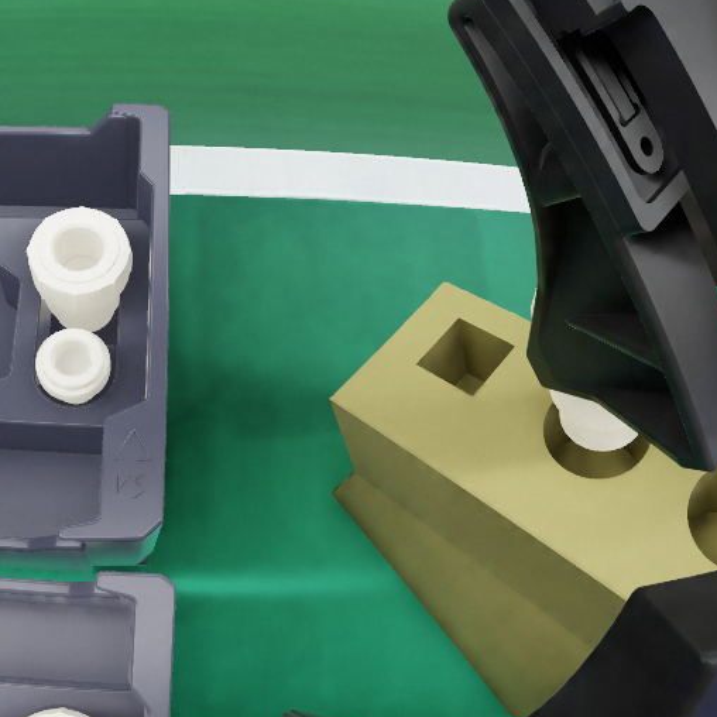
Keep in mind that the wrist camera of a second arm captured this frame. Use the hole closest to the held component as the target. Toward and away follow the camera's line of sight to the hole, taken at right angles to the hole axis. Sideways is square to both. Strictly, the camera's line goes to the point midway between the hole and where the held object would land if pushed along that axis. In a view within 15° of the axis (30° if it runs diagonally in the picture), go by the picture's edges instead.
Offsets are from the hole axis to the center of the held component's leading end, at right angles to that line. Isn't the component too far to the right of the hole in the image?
Yes
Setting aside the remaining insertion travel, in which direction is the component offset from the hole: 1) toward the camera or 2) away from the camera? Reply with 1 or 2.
2
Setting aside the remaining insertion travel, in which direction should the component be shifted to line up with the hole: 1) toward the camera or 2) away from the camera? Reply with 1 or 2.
1
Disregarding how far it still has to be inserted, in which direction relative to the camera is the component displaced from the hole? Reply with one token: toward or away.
away
